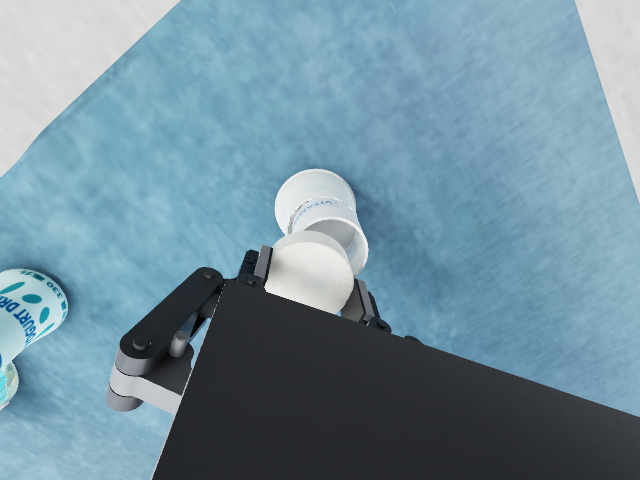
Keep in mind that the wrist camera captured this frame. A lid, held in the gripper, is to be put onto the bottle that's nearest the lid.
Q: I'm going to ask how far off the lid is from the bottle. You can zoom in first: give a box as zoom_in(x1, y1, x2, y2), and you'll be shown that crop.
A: zoom_in(190, 140, 430, 380)
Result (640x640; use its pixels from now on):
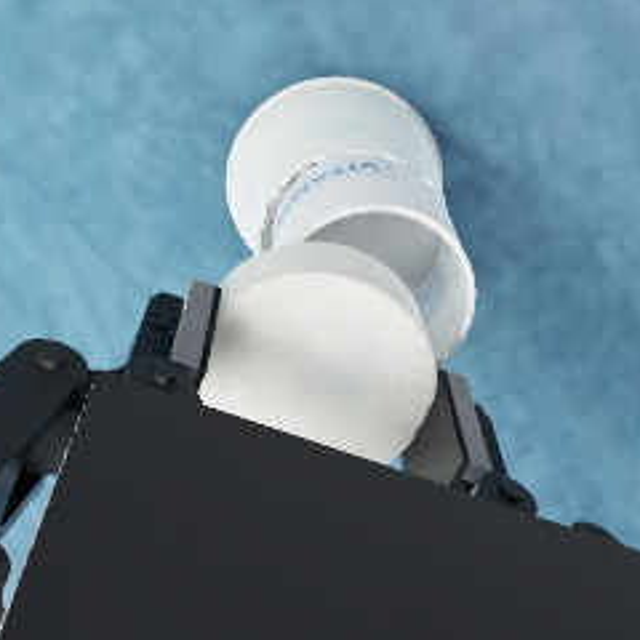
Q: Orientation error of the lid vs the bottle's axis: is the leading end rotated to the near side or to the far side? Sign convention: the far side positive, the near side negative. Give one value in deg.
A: -3
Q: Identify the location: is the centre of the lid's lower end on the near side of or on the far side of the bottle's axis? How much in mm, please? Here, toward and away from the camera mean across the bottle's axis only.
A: Far side, 8 mm
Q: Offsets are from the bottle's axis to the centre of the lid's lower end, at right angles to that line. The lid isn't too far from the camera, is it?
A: Yes, it is.
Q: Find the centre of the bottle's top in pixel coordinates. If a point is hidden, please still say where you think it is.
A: (373, 301)
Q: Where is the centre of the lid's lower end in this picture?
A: (312, 343)
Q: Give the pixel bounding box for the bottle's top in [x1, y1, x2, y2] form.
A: [271, 204, 475, 390]
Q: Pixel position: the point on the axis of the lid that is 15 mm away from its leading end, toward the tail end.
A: (312, 377)
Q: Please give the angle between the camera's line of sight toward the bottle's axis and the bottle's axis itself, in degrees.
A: 24 degrees
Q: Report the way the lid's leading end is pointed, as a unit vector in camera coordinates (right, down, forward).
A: [-0.05, -0.42, 0.90]
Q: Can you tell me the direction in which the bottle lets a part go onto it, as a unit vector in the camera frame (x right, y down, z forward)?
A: [-0.05, -0.37, 0.93]
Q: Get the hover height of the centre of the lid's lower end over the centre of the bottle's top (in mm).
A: 3 mm
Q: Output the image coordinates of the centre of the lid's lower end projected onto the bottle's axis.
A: (374, 306)
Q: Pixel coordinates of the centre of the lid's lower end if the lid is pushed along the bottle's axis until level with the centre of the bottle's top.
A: (311, 338)
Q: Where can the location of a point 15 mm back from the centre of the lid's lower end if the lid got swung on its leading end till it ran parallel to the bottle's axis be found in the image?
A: (313, 374)
